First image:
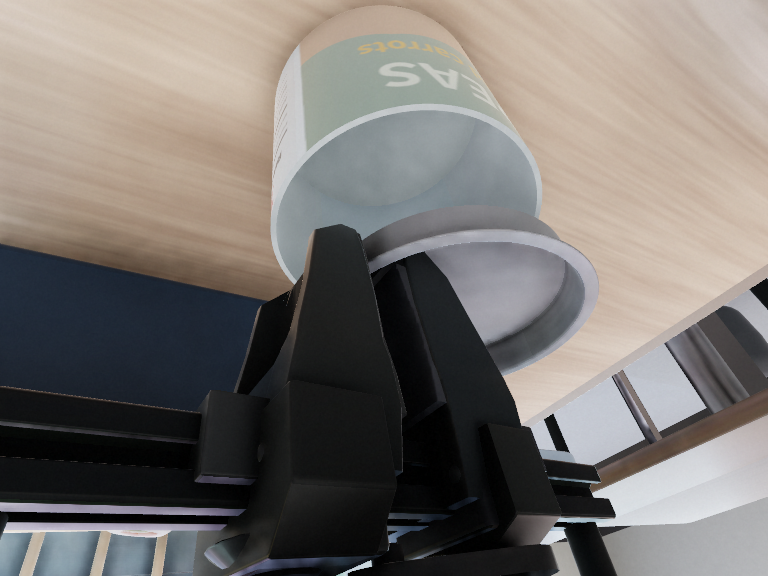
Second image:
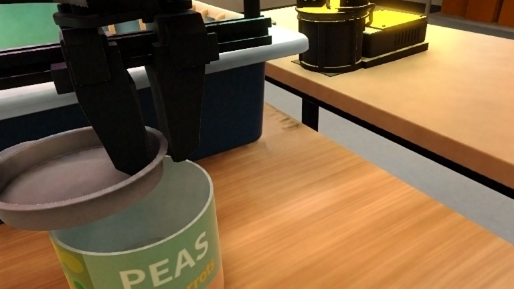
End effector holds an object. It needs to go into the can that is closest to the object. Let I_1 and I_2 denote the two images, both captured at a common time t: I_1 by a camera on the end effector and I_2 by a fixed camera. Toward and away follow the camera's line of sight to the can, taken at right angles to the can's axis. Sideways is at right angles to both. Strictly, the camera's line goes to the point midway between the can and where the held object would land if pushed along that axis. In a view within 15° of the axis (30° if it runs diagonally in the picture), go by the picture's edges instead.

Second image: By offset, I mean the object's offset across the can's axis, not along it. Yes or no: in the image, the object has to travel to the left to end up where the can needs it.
No
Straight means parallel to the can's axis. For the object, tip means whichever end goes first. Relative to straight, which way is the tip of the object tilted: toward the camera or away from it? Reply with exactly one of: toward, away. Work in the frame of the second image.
toward
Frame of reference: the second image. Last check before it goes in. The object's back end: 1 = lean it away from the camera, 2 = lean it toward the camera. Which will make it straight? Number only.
2
